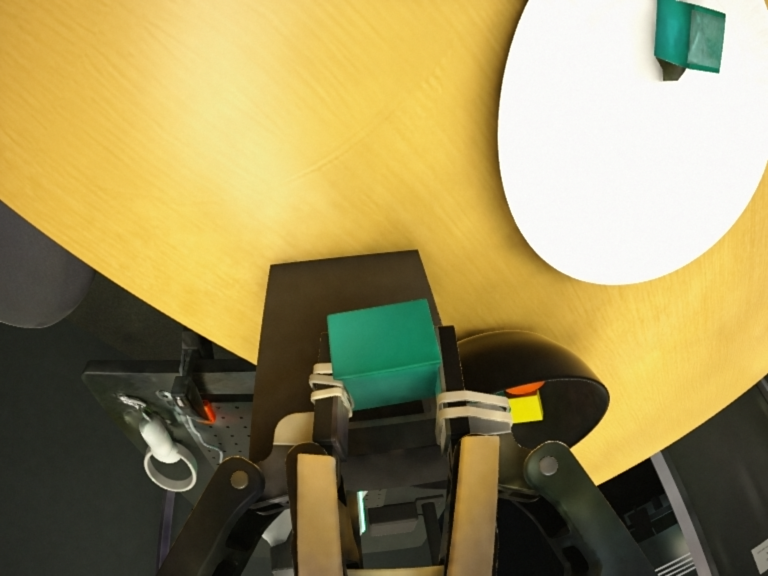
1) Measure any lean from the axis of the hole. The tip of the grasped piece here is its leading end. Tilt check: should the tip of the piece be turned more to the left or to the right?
left

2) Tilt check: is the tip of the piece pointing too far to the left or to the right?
right

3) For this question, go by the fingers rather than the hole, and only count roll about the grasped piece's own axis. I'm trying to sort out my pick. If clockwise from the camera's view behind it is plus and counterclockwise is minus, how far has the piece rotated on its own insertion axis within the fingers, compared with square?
-6°

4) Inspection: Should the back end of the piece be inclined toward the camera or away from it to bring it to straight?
The back end should be inclined 15° away from the camera.

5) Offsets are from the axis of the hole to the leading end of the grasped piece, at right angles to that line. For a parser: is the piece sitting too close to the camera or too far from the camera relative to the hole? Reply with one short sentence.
It is too far from the camera.

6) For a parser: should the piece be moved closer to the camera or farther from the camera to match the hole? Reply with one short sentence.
It should be moved closer to the camera.

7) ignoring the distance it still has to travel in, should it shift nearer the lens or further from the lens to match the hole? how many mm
nearer the lens, 2.3 mm

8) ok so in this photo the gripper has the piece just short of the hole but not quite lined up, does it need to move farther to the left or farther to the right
farther to the left

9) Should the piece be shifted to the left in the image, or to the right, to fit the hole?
It should be shifted to the left.

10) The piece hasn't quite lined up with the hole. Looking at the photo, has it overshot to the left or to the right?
It has overshot to the right.
